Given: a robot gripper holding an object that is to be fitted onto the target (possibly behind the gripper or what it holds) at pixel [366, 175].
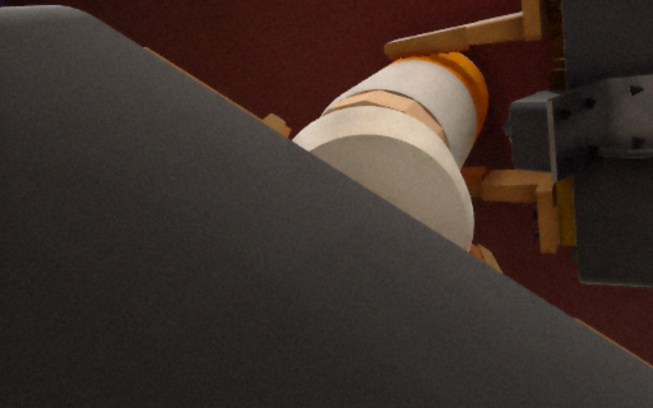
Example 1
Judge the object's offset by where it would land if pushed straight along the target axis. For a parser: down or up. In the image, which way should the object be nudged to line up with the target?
down
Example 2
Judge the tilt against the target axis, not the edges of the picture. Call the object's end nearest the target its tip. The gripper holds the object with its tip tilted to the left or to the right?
The tip is tilted to the left.
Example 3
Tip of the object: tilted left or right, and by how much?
Left by 15°
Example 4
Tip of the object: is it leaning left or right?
Left.
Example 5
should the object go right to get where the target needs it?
no
